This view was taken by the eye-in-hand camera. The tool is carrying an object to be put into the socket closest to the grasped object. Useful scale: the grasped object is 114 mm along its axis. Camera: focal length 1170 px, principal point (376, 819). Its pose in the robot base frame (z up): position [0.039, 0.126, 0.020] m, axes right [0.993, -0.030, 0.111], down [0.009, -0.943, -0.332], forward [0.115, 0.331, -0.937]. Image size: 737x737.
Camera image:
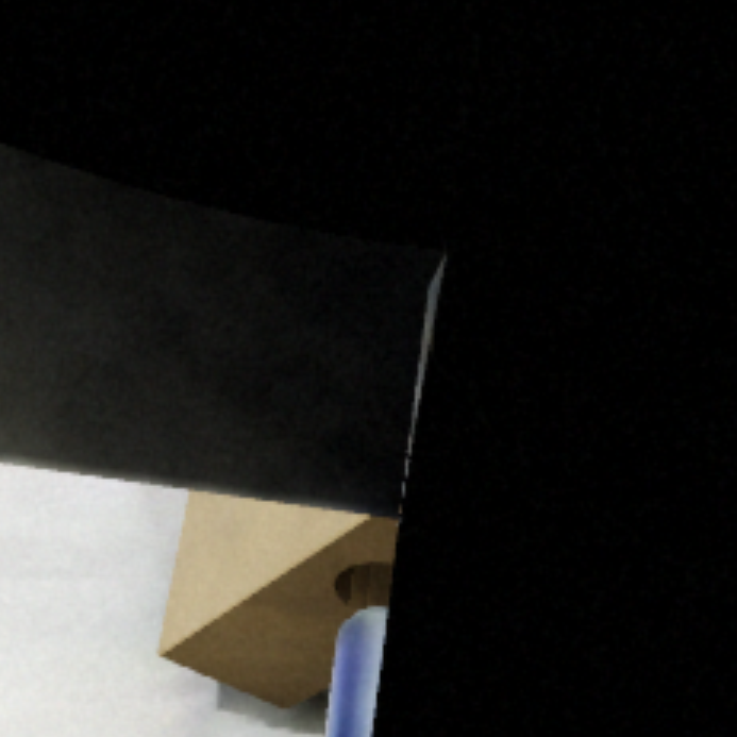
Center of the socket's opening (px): (388, 592)
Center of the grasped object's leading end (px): (383, 627)
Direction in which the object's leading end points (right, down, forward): [0.08, -0.89, 0.45]
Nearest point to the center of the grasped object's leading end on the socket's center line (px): (385, 612)
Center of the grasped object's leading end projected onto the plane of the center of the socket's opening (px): (386, 608)

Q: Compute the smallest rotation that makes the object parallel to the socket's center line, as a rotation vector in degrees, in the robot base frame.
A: [7, -1, -1]

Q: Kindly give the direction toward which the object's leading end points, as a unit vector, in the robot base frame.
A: [0.12, 0.99, -0.12]

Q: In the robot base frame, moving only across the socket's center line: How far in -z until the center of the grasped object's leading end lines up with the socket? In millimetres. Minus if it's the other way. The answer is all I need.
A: -4.2

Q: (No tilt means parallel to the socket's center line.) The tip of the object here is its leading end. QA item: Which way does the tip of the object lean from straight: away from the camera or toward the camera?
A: The tip leans 7° away from the camera.

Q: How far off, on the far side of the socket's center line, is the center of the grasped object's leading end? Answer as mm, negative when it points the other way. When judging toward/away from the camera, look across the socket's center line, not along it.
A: +4.2

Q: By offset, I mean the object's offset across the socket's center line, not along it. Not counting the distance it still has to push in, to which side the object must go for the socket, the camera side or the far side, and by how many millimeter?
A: To the camera side, 4.2 mm.

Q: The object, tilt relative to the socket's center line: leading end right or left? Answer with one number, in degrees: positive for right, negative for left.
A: -1

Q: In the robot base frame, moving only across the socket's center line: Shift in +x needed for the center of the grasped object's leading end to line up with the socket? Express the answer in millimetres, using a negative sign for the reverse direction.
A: -0.3
